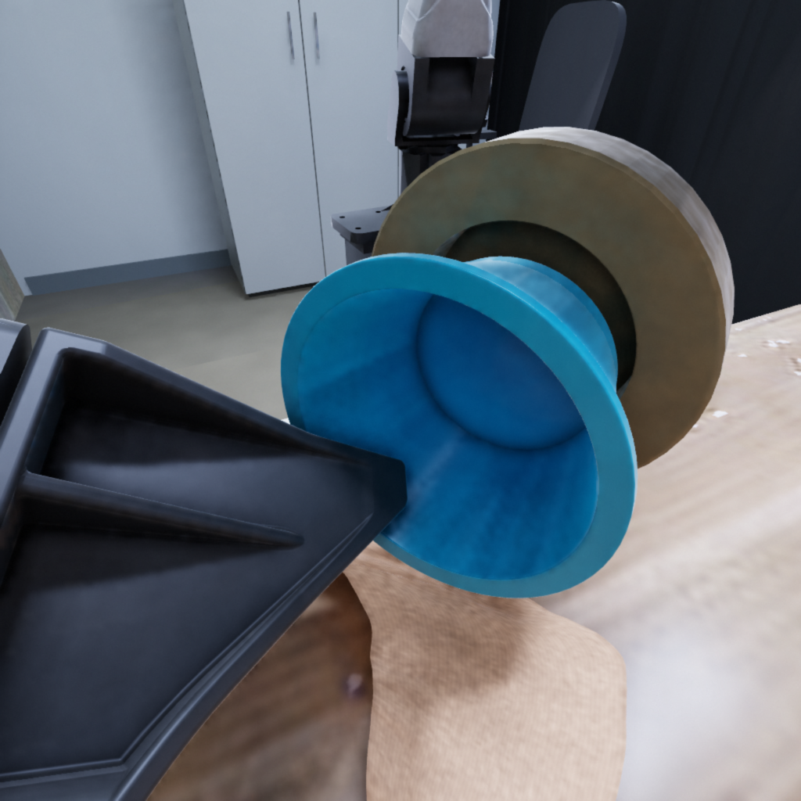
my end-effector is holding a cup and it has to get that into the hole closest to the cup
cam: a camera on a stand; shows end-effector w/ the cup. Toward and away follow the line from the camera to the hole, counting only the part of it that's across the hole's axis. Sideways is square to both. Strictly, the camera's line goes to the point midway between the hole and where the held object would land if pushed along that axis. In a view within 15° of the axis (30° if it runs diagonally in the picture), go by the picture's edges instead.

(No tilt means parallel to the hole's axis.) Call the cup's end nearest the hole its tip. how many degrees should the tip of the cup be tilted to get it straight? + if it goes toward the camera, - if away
+3°

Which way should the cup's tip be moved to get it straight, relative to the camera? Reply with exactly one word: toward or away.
toward

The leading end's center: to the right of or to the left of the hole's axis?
right

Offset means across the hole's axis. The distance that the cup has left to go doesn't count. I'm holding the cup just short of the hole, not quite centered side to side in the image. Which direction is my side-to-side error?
Rightward.

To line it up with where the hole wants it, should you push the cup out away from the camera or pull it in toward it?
Pull in

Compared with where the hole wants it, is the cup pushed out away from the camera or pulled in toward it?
Pushed out
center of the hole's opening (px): (509, 341)
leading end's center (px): (504, 362)
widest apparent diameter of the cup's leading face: 214 px
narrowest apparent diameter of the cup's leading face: 182 px
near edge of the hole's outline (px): (591, 252)
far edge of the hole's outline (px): (452, 402)
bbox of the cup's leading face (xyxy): [415, 255, 617, 450]
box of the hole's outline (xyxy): [411, 221, 636, 438]
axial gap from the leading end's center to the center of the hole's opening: 4.5 mm
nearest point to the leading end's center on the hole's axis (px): (501, 348)
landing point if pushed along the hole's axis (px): (511, 354)
